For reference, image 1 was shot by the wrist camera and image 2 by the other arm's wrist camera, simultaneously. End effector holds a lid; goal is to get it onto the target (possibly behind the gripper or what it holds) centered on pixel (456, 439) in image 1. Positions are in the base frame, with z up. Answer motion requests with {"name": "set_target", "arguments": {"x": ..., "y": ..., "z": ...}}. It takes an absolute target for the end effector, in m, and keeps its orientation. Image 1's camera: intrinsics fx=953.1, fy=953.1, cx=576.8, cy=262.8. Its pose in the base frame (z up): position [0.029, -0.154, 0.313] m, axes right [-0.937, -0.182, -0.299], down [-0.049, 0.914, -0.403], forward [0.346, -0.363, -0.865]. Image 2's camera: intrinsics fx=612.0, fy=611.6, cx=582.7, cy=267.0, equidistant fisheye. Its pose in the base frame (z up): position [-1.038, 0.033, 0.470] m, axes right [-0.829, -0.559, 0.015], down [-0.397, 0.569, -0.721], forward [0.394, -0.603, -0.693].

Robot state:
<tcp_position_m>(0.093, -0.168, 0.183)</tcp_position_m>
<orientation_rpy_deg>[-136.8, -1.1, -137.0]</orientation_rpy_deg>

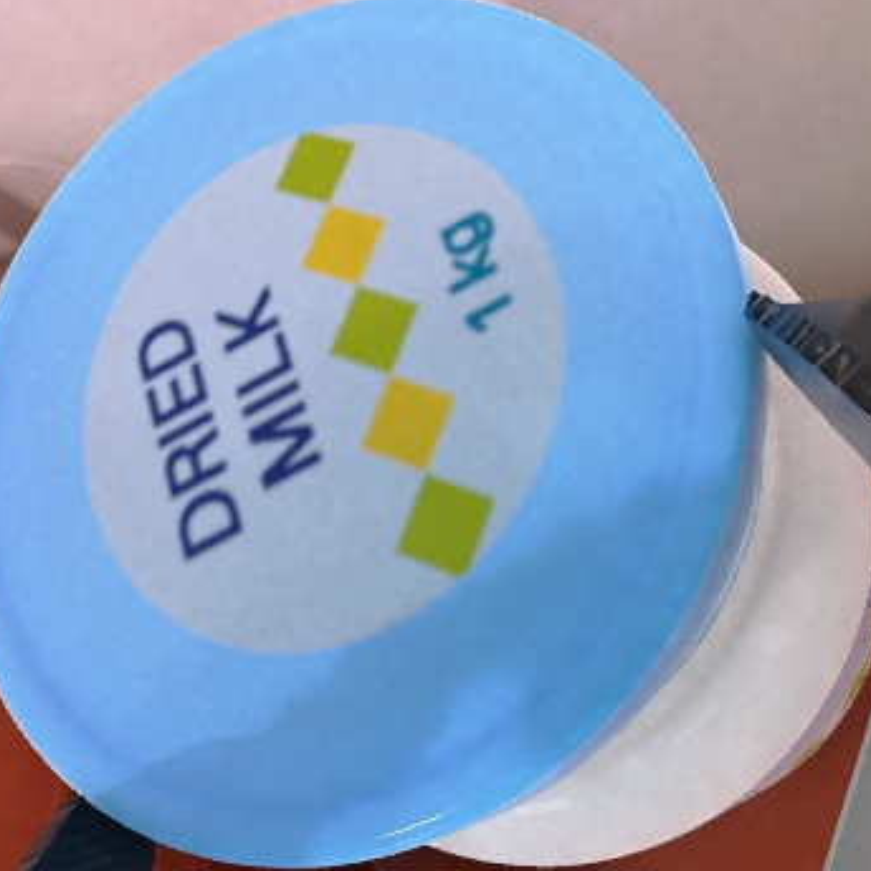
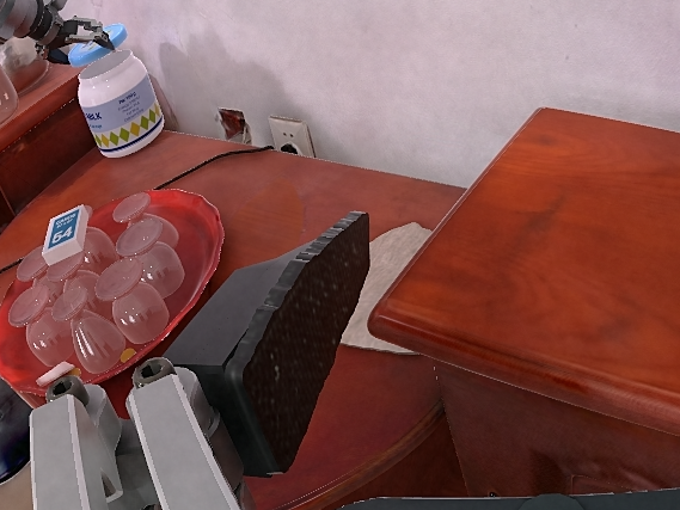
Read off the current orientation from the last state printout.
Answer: [-136.8, -1.1, -137.0]
